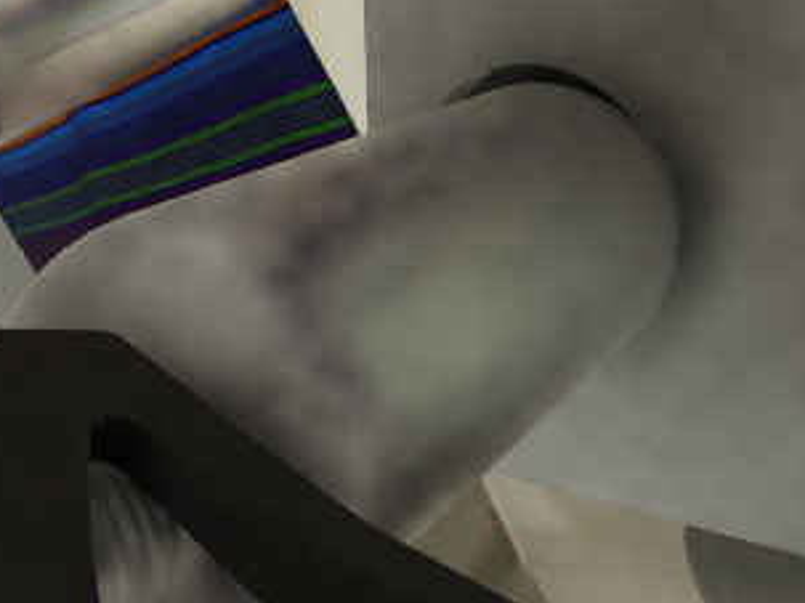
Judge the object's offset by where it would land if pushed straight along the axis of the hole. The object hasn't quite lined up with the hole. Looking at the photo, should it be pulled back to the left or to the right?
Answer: It should be pulled back to the left.
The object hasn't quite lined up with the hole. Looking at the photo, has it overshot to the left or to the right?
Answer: It has overshot to the right.
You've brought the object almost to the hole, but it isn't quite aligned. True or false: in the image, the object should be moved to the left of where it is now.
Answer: True
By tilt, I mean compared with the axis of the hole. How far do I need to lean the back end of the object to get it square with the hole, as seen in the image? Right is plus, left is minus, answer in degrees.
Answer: -3°
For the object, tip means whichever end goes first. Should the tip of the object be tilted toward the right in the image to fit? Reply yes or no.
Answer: yes
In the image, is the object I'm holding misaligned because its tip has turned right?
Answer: No
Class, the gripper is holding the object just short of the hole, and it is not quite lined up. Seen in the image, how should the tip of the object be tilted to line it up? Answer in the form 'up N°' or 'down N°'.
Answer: up 4°
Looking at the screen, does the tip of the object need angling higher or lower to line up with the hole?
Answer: Higher
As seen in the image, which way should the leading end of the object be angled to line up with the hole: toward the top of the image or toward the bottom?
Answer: top
